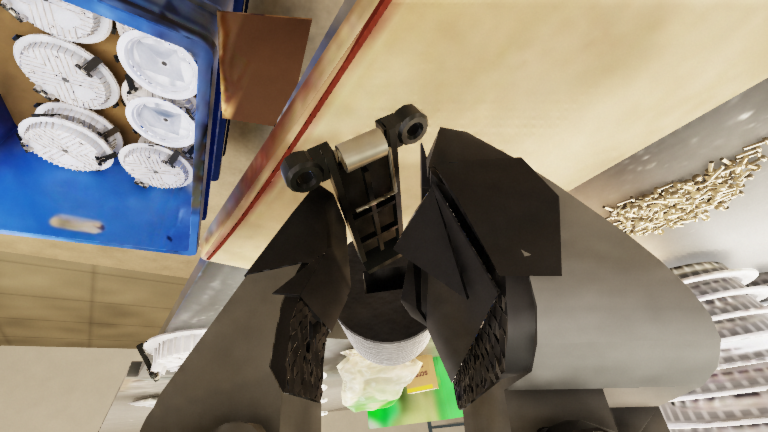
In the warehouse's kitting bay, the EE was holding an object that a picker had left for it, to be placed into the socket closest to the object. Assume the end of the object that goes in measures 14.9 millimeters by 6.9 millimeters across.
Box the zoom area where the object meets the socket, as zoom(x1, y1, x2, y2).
zoom(280, 130, 510, 360)
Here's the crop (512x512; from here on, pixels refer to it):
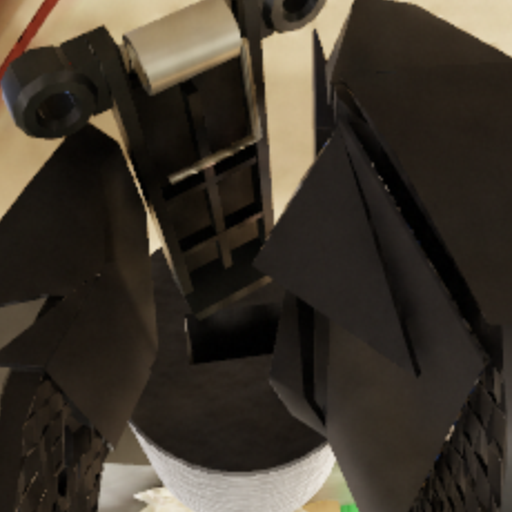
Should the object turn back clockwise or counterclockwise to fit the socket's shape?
clockwise
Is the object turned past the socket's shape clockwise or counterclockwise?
counterclockwise
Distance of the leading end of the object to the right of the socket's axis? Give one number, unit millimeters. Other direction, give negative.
-0.7
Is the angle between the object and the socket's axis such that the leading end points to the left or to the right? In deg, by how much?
Right, 4°
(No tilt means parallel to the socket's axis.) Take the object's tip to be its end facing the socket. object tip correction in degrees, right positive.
-4
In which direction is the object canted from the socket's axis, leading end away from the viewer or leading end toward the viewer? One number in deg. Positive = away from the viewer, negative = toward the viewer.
1
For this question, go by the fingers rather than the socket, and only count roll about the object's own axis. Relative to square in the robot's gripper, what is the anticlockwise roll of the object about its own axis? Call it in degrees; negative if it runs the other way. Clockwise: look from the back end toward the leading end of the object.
27
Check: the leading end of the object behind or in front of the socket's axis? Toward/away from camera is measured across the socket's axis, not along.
Behind
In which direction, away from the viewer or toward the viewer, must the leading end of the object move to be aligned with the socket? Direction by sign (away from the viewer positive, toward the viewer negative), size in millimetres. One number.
-3.4
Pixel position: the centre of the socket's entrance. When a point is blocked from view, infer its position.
(238, 332)
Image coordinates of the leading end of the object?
(231, 278)
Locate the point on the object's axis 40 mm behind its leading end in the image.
(192, 89)
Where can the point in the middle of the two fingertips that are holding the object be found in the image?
(206, 159)
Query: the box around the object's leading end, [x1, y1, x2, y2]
[175, 237, 286, 322]
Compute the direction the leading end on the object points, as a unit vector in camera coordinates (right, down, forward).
[0.09, 0.56, 0.82]
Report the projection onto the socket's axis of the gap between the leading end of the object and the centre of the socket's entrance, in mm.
11.8 mm
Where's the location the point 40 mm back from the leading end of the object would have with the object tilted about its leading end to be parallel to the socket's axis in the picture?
(219, 81)
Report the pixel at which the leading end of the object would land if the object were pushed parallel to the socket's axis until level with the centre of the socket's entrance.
(233, 312)
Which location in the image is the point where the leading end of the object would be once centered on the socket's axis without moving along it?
(237, 299)
